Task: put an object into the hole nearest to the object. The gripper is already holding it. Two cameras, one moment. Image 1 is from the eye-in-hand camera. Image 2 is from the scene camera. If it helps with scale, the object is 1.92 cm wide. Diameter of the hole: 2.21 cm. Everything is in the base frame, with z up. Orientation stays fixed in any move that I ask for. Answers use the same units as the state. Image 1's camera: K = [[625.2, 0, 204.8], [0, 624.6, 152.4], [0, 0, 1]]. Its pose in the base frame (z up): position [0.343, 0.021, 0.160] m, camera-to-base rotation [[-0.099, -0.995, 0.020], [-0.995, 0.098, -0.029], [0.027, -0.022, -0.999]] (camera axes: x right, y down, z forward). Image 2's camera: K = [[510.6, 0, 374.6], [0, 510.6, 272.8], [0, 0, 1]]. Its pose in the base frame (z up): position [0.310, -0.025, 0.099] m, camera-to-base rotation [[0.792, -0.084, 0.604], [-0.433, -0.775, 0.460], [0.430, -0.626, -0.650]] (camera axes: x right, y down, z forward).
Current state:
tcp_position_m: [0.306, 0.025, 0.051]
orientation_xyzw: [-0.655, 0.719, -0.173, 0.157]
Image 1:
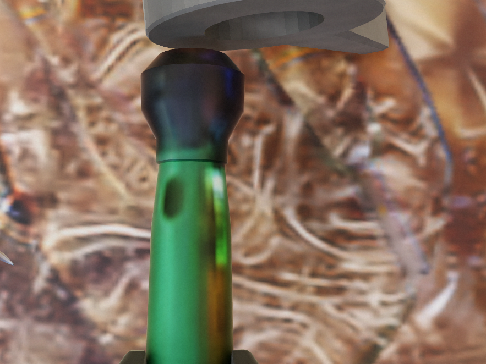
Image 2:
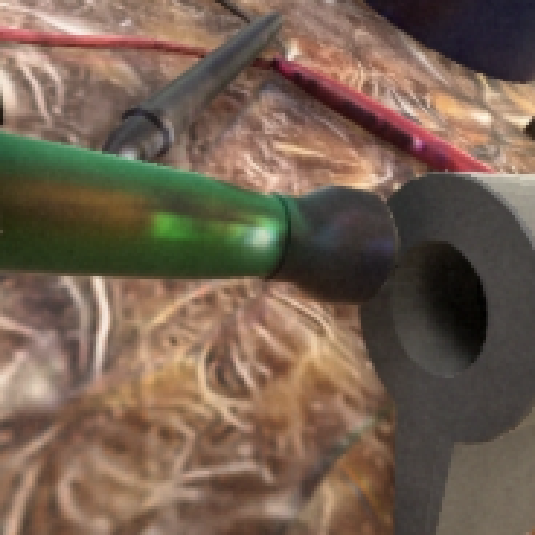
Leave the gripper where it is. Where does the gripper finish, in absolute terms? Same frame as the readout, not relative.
[0.306, 0.025, 0.051]
